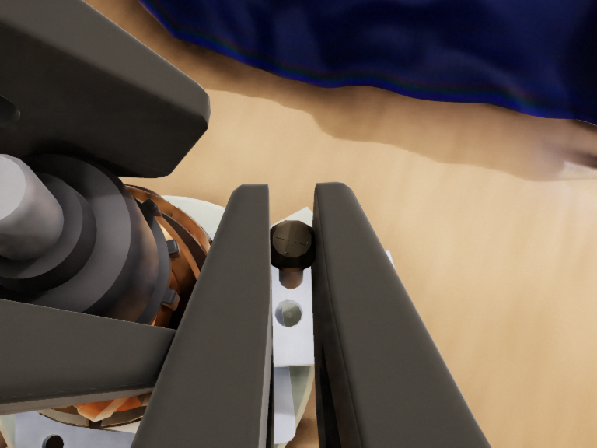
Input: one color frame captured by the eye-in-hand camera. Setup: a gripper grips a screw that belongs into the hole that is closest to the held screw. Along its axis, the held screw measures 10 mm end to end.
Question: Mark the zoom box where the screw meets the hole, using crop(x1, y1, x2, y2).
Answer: crop(180, 190, 360, 370)
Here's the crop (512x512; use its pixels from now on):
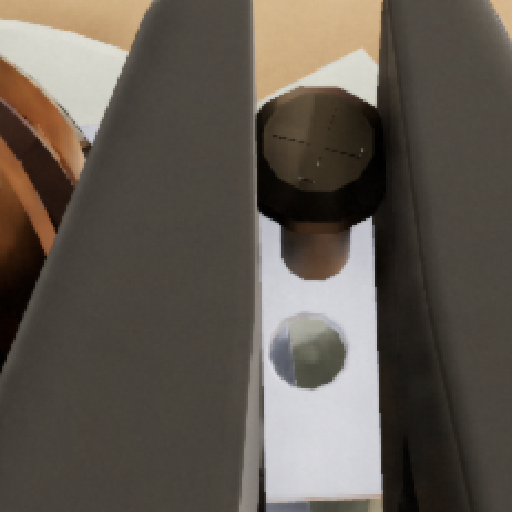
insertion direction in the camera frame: [-0.04, 0.33, 0.94]
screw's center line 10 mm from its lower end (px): [318, 140]
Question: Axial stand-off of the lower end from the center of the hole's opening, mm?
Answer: Hard to tell from nearly end-on: roughly 18 to 29 mm. A side view would settle it.
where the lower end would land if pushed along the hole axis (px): [299, 381]
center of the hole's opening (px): [307, 350]
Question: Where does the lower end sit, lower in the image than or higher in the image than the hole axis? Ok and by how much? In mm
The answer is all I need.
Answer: lower, 1.7 mm
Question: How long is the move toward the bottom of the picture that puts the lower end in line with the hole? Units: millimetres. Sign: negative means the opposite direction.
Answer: -1.7
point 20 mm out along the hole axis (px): [320, 259]
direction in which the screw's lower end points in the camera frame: [-0.02, 0.48, 0.88]
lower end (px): [315, 254]
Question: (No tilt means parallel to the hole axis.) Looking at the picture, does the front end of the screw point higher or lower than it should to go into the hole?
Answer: lower
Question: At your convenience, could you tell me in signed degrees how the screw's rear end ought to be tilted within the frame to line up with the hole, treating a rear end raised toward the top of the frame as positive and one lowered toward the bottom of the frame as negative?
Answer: -9.2°
